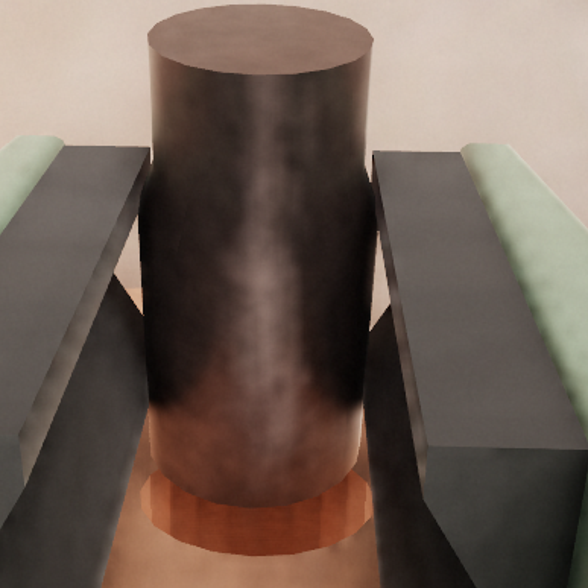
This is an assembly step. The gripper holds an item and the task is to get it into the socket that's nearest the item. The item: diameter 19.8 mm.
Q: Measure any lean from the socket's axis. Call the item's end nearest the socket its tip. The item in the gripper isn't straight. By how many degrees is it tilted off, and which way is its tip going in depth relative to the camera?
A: 12°, tip away from the camera

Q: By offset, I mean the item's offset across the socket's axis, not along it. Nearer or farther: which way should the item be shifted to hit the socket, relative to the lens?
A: Nearer

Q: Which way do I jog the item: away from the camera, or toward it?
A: toward

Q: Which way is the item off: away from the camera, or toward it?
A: away
